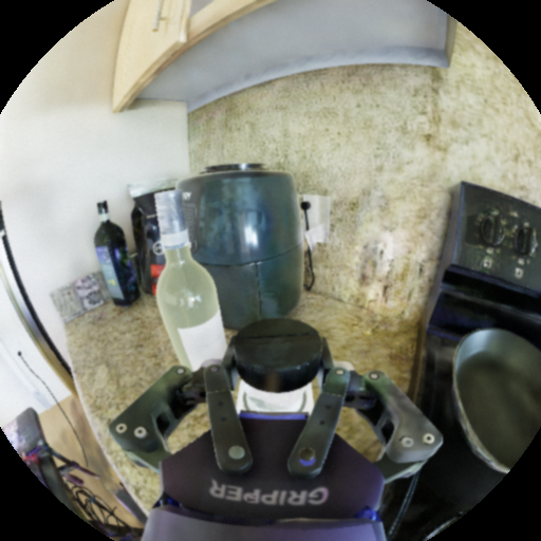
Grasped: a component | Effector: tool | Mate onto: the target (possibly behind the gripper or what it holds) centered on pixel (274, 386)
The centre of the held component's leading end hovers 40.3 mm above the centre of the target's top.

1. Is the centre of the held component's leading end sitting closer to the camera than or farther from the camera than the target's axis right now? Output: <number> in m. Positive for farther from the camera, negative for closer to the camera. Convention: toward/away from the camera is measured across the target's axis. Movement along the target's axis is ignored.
-0.0066

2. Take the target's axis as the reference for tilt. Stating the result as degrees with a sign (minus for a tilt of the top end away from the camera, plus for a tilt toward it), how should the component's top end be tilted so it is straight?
+9°

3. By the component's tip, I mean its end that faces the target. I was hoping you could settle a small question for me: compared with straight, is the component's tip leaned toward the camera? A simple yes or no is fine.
Yes

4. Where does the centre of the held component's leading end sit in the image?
[278, 362]

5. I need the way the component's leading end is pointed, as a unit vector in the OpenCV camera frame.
[0.02, 0.96, 0.30]
